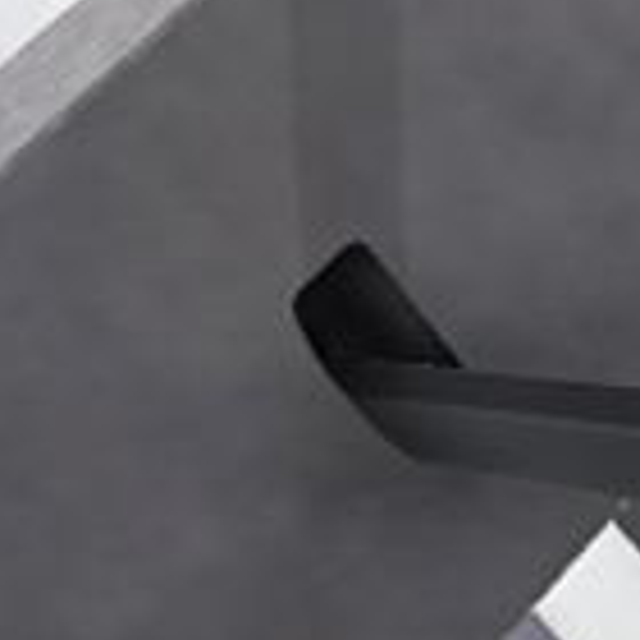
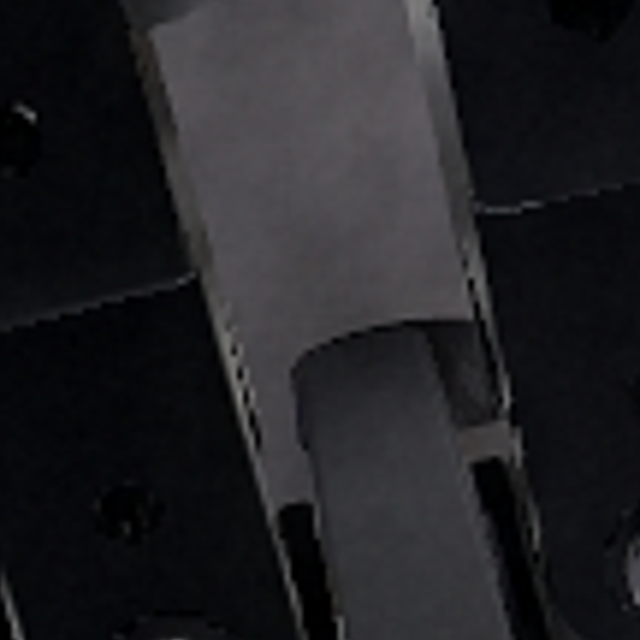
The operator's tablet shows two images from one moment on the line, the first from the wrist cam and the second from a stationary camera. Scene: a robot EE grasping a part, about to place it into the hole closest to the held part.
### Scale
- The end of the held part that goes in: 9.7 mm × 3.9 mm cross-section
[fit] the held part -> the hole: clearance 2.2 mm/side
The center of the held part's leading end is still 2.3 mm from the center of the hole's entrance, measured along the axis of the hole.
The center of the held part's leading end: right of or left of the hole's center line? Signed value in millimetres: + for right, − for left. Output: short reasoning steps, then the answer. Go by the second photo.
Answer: Leading end at (360, 352), hole at (400, 381)
Gap along the axis ≈ 2.3 mm
Pushed straight in, it lands at (352, 339)
Its miss has a component of 48.6 px left
Scale that way ≈ 15.07 px/mm
Offset = 48.6 / 15.07 = 3.2 mm
Final answer: -3.2

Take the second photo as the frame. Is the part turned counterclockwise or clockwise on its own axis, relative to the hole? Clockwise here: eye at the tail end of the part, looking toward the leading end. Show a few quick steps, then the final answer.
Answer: Across its leading end, its midline runs from (296, 368) to (425, 335)
Matched to the hole, that would run from (295, 359) to (426, 344)
So it's rolled about 9° counterclockwise
Final answer: counterclockwise

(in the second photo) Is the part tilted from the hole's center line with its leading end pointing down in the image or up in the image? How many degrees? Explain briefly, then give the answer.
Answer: Leading end at (360, 352)
20 mm back along its center line: (398, 513)
If it were straight, that would be at (441, 472)
The difference has a component of 40.0 px down in the image
At about 15.11 px/mm, that's 40.0 / 15.11 = 2.6 mm
Its tail end leans asin(2.6 / 20) = 7° that way, so its leading end points up in the image
Final answer: up, 7°

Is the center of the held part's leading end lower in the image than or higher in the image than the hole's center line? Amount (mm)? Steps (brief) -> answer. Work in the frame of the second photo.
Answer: Leading end at (360, 352), hole at (400, 381)
Gap along the axis ≈ 2.3 mm
Pushed straight in, it lands at (352, 339)
Its miss has a component of 46.2 px up in the image
Scale that way ≈ 14.39 px/mm
Offset = 46.2 / 14.39 = 3.2 mm
Final answer: higher, 3.2 mm

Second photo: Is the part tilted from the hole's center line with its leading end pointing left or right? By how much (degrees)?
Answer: right, 7°

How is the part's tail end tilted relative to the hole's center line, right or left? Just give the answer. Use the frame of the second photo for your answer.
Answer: left
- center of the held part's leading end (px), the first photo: (380, 410)
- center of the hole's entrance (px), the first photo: (375, 344)
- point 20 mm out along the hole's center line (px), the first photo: (512, 362)
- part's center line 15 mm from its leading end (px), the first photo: (516, 431)
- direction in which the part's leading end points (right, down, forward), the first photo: [-0.74, 0.00, 0.68]
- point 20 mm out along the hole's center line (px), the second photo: (481, 501)
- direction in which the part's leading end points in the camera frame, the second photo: [-0.09, -0.53, 0.84]
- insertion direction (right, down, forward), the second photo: [-0.22, -0.41, 0.89]
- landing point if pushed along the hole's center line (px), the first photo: (366, 408)

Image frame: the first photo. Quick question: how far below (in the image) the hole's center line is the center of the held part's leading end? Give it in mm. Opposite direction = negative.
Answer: 4.5

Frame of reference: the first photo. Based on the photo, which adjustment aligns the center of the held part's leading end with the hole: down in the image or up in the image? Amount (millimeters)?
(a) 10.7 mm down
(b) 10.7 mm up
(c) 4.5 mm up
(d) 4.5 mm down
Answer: c
